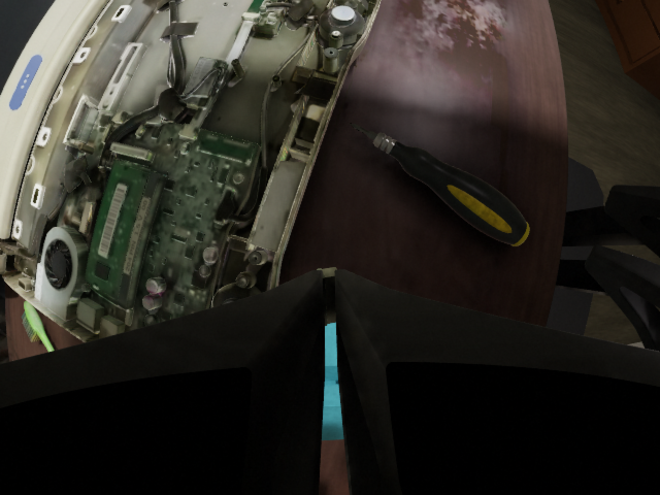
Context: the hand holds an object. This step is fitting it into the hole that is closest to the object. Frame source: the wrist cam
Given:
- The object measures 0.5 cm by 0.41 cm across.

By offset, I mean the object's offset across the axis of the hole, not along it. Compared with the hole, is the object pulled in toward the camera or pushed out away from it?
Pulled in

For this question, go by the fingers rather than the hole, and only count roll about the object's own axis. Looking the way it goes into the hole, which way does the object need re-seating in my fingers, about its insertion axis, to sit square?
Clockwise

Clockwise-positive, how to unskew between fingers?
+12°

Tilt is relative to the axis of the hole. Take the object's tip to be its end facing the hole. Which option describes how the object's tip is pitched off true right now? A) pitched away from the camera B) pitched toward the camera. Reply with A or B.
A

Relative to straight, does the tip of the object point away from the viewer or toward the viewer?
away

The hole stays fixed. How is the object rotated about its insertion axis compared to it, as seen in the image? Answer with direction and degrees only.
counterclockwise 11 degrees
